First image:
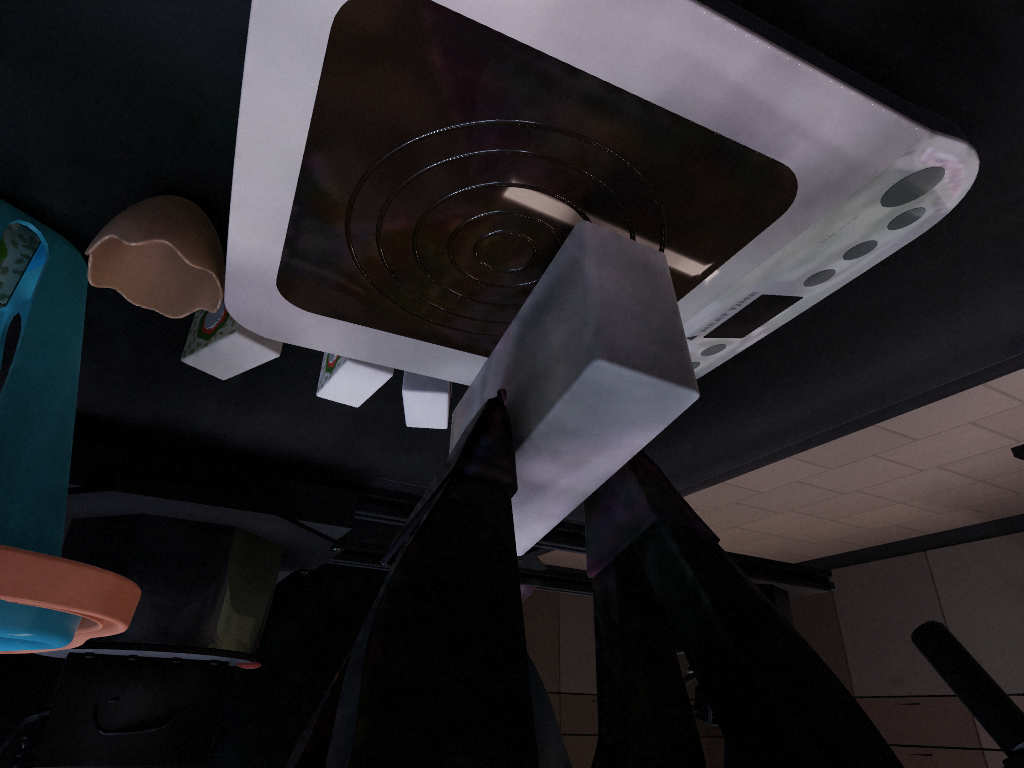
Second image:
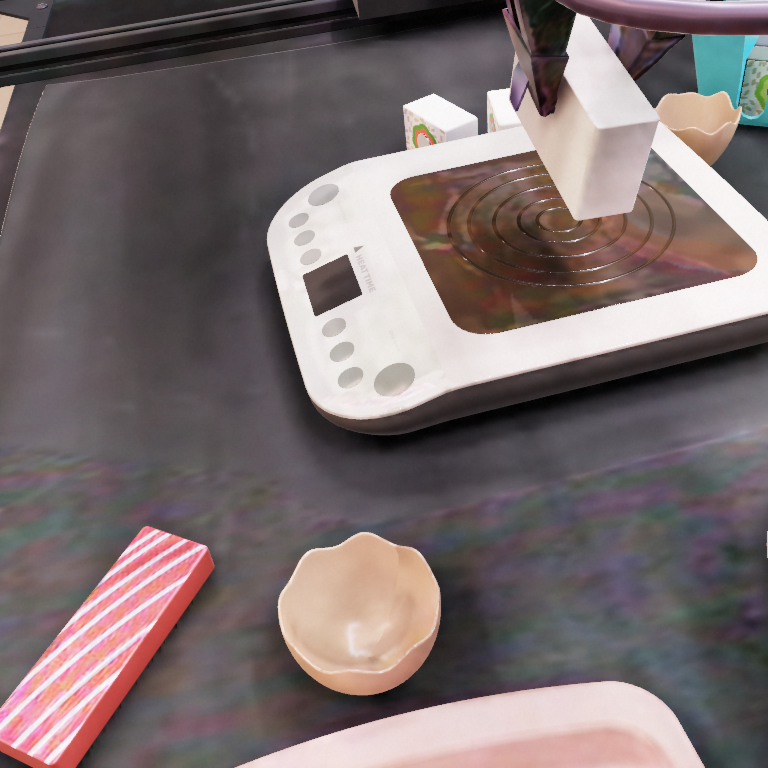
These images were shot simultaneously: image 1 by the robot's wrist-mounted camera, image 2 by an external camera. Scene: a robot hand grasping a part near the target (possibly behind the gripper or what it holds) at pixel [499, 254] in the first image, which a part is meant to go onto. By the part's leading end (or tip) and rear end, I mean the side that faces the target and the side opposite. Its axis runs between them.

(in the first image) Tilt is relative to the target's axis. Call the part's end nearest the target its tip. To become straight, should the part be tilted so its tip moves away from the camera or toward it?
It should be tilted so its tip moves toward the camera.
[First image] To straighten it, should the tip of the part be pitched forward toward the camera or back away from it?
The tip should be pitched forward toward the camera.
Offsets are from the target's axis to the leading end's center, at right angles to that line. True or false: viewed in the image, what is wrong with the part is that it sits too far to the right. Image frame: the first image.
True
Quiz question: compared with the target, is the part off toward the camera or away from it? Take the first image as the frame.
Toward it
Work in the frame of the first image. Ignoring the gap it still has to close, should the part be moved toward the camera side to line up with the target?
No
